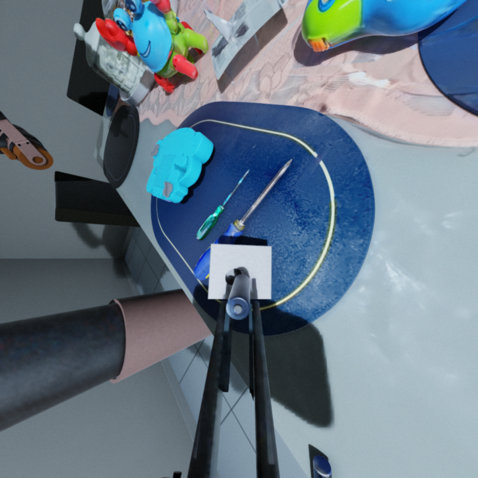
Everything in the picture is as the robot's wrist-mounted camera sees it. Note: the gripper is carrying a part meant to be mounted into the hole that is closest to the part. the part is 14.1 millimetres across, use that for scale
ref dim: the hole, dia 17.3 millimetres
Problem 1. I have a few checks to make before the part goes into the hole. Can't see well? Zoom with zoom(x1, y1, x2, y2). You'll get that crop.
zoom(200, 240, 300, 340)
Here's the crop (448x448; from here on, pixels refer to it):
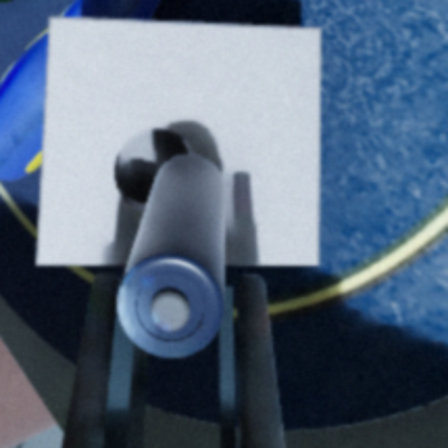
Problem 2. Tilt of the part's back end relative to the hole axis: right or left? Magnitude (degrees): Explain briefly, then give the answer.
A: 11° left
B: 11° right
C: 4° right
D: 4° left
Leading end at (189, 188)
50 mm back along its center line: (168, 311)
If it were straight, that would be at (245, 248)
The difference has a component of 74.8 px left
At about 7.66 px/mm, that's 74.8 / 7.66 = 9.8 mm
Its back end leans asin(9.8 / 50) = 11° that way, so its leading end points right
=> A
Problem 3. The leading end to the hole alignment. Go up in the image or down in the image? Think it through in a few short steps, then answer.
Leading end at (189, 188), hole at (156, 170)
Gap along the axis ≈ 6.4 mm
Pushed straight in, it lands at (185, 183)
Its miss has a component of 12.9 px down in the image
Scale that way ≈ 4.97 px/mm
Offset = 12.9 / 4.97 = 2.6 mm
=> up
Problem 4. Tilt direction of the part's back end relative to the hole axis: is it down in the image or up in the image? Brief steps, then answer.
Leading end at (189, 188)
50 mm back along its center line: (168, 311)
If it were straight, that would be at (245, 248)
The difference has a component of 63.5 px down in the image
At about 8.08 px/mm, that's 63.5 / 8.08 = 7.9 mm
Its back end leans asin(7.9 / 50) = 9° that way, so its leading end points up in the image
=> down
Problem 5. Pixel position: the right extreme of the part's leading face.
(225, 189)
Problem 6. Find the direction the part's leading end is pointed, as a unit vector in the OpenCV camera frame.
[0.07, -0.05, 1.00]
